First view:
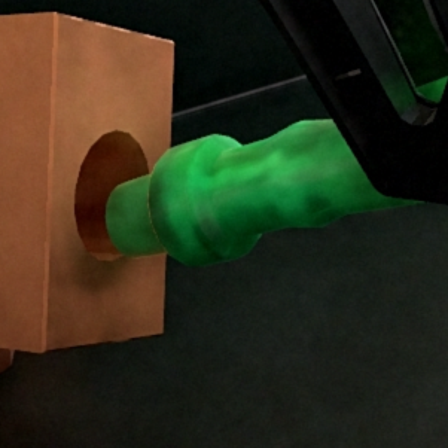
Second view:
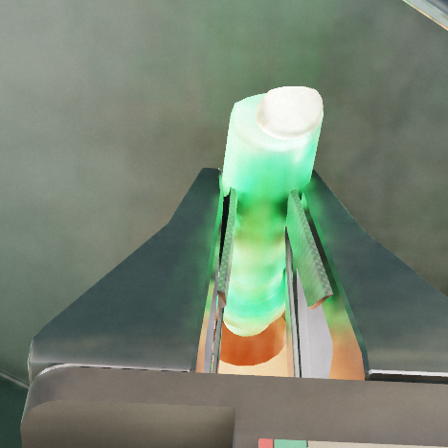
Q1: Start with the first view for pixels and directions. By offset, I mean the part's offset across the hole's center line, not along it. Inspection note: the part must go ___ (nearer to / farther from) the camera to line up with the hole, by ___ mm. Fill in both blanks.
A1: Nearer to, 2 mm
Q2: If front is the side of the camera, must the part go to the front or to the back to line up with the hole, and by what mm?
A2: To the front, 2 mm.
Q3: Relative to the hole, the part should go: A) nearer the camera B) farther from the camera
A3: A
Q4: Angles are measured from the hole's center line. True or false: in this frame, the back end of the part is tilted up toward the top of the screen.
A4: True
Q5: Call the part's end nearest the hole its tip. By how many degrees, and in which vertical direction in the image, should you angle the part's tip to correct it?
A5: 14° up
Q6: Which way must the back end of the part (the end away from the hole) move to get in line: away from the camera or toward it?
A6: Away from the camera
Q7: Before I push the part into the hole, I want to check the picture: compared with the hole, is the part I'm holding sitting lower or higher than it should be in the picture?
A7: lower
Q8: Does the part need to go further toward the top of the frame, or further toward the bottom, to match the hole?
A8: Further toward the top
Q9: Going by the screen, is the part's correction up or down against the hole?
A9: The correction is up on the screen.
